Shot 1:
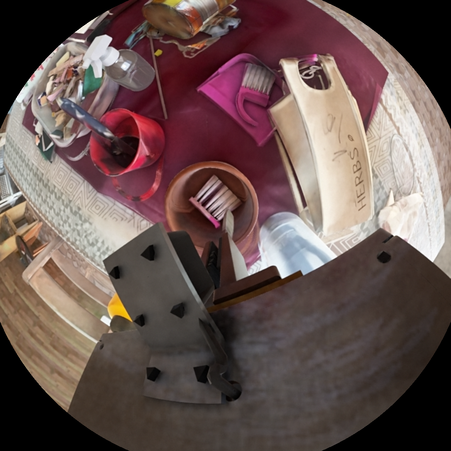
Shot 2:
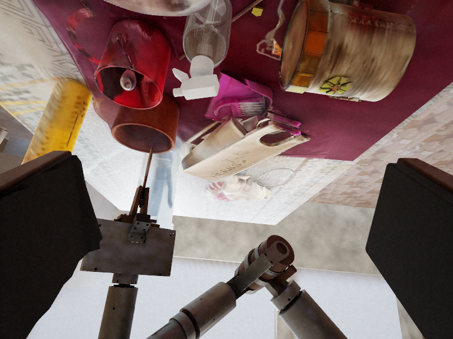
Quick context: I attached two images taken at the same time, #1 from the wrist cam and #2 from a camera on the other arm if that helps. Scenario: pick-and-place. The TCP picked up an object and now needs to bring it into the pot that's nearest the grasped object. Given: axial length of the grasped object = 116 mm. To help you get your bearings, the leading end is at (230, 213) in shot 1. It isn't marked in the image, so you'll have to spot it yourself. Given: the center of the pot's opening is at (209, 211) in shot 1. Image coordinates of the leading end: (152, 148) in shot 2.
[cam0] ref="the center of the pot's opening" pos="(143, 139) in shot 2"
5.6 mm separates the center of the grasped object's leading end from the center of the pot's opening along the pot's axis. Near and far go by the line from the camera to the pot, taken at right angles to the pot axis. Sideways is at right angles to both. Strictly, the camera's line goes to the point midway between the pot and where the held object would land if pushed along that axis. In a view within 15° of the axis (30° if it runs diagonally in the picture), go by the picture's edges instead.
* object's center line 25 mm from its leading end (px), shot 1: (229, 219)
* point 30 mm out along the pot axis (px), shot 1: (206, 220)
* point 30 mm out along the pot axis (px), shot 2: (140, 152)
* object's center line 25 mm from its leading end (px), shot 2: (149, 158)
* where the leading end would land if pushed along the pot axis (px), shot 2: (152, 145)
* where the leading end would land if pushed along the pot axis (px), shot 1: (230, 211)
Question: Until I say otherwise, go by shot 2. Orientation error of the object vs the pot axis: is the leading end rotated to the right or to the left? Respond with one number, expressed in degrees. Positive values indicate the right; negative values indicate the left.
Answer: 0
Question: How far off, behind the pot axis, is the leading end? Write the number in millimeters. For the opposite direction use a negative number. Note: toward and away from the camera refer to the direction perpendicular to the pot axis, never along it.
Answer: 17.8
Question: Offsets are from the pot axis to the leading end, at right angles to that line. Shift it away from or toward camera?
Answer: Toward
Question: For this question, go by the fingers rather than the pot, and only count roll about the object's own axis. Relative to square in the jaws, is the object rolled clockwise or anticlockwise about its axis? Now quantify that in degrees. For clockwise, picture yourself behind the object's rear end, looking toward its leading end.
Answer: 1° anticlockwise
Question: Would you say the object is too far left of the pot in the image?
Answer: No
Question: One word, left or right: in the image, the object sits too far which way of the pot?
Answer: right
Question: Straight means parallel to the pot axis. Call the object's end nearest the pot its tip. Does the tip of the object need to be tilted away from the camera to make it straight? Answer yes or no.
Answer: no
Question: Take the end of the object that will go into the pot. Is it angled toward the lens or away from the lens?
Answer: Away from the lens
